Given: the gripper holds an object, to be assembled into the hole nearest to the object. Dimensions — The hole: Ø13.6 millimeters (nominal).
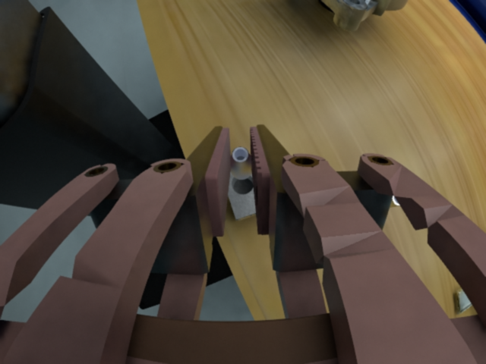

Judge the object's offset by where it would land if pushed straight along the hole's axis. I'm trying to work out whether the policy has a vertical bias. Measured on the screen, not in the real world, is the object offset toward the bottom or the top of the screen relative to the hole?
Top
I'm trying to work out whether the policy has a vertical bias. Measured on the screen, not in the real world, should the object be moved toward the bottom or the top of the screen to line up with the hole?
Bottom
